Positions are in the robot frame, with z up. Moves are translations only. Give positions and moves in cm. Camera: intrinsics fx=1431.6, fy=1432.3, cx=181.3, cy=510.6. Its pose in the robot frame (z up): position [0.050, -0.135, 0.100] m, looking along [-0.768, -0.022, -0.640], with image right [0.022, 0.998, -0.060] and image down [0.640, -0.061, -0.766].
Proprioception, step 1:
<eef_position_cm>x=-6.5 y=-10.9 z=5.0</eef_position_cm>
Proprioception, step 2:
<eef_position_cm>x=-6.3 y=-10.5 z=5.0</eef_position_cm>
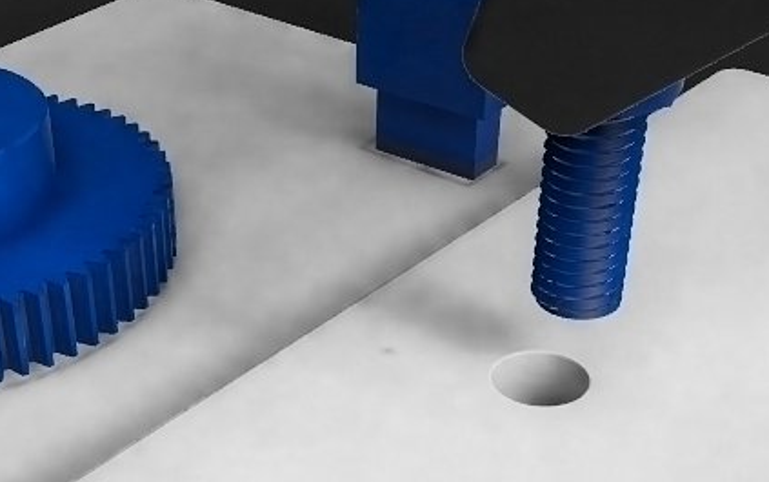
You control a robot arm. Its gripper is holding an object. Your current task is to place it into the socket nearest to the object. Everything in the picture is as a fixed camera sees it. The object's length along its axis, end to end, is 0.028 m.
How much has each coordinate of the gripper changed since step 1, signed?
x=0.2 y=0.4 z=0.0
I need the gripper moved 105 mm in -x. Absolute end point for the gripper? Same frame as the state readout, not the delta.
x=-16.8 y=-10.5 z=5.0
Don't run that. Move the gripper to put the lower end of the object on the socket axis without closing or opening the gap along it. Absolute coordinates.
x=-6.3 y=-10.7 z=5.0
